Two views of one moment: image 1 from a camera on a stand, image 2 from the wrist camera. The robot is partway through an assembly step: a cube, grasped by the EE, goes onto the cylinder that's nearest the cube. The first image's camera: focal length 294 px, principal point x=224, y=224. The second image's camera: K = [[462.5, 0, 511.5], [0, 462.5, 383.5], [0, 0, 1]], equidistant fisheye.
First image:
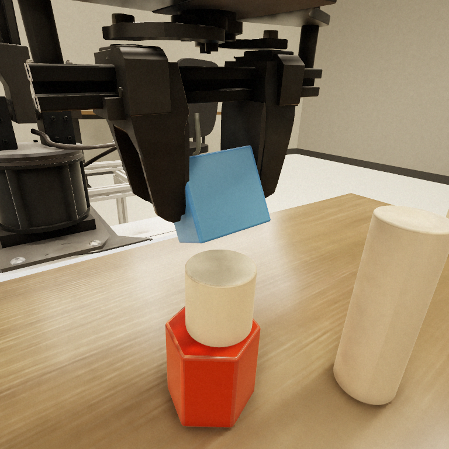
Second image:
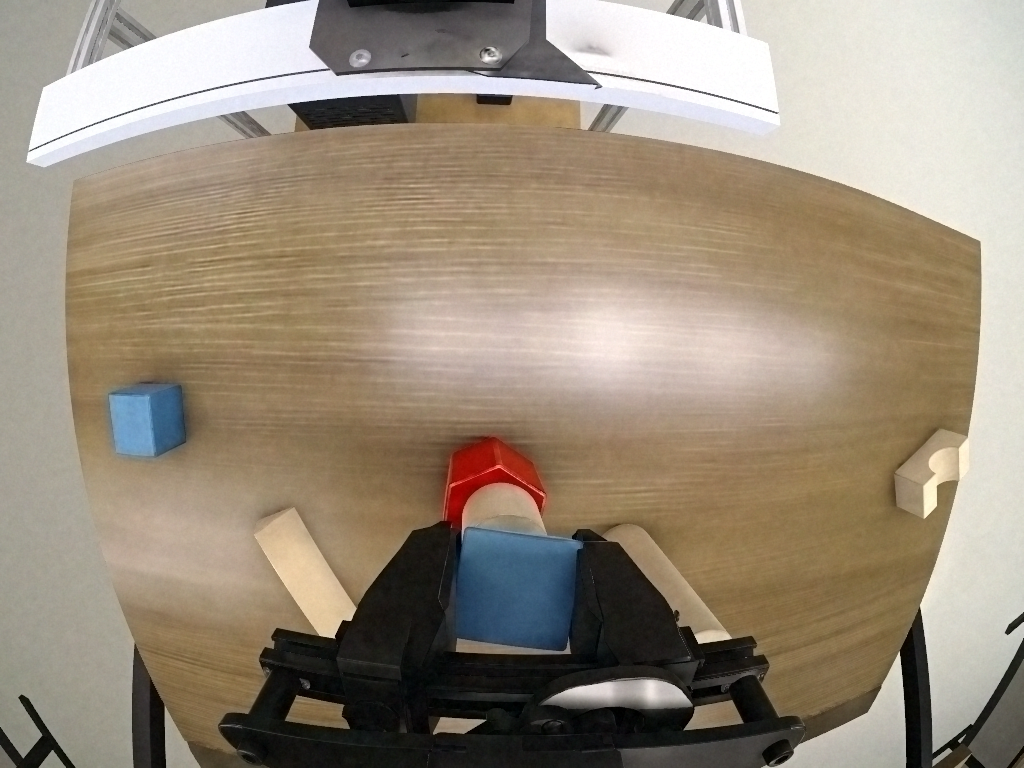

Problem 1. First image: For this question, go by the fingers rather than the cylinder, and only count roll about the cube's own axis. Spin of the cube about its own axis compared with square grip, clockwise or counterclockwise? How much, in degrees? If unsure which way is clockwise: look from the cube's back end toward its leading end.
7° clockwise
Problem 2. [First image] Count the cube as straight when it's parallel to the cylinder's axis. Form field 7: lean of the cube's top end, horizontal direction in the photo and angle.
Left, 17°
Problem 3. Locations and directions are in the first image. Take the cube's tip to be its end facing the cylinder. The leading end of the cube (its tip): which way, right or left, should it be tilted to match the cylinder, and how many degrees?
Left, 17°
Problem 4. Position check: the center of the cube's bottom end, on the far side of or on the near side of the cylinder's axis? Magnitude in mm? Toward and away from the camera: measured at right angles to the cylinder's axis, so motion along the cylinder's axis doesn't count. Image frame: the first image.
0.7 mm to the far side
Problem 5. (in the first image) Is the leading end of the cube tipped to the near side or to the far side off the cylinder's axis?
Near side
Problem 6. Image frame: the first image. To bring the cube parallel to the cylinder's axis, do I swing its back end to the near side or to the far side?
Near side
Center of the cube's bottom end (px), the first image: x=222, y=232
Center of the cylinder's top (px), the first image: x=220, y=265
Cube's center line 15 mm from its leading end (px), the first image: x=212, y=195
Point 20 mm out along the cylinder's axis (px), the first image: x=222, y=220
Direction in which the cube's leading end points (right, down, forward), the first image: [0.27, 0.96, 0.06]
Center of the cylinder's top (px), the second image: x=506, y=554
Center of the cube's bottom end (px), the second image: x=511, y=576
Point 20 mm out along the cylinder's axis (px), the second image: x=511, y=588
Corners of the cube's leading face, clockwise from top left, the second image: x=470, y=524, x=565, y=537, x=552, y=626, x=456, y=613
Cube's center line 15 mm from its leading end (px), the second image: x=513, y=583
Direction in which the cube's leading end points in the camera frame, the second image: [-0.03, 0.29, 0.96]
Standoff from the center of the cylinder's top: 14.3 mm
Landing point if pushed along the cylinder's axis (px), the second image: x=507, y=553
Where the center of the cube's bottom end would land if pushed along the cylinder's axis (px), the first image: x=221, y=264
